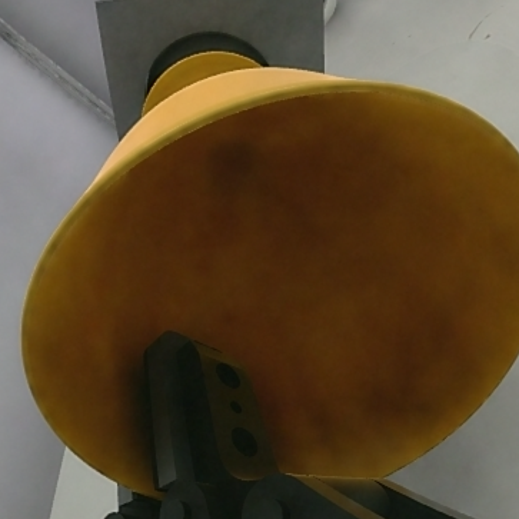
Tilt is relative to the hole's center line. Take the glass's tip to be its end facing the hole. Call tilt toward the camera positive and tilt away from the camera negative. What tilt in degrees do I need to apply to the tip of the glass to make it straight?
+11°

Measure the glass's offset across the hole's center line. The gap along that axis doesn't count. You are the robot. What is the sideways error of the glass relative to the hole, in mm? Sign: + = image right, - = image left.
+3.9 mm

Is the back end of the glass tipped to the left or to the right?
right

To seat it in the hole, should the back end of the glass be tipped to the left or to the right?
left

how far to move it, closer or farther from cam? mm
closer, 4.1 mm

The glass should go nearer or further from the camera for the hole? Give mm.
Nearer, 4.1 mm.
